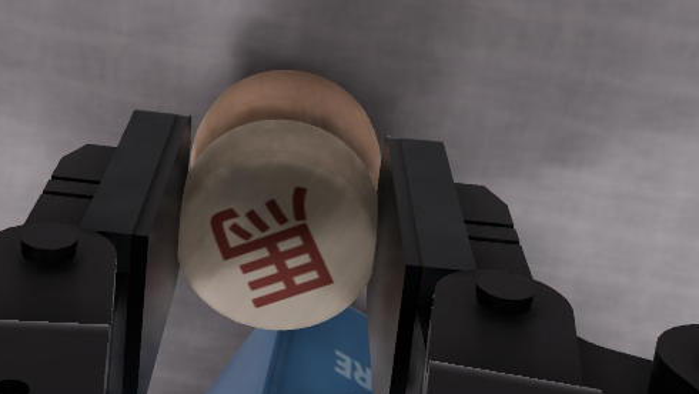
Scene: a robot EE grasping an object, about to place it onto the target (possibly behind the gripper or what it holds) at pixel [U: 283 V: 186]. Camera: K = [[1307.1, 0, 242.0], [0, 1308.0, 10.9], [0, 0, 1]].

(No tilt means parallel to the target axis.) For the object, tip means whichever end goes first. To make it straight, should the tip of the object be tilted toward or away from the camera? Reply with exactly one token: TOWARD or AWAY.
TOWARD

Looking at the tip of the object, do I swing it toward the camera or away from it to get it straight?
Toward

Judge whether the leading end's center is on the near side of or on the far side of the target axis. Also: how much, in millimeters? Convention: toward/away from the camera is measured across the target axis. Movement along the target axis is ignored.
1 mm to the near side
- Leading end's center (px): (280, 203)
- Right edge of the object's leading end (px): (377, 214)
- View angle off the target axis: 31.0 degrees
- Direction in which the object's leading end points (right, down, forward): [0.08, -0.36, 0.93]
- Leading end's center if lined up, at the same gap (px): (281, 207)
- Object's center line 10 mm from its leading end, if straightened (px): (275, 247)
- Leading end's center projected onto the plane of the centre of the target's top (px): (282, 183)
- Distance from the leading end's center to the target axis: 1 mm
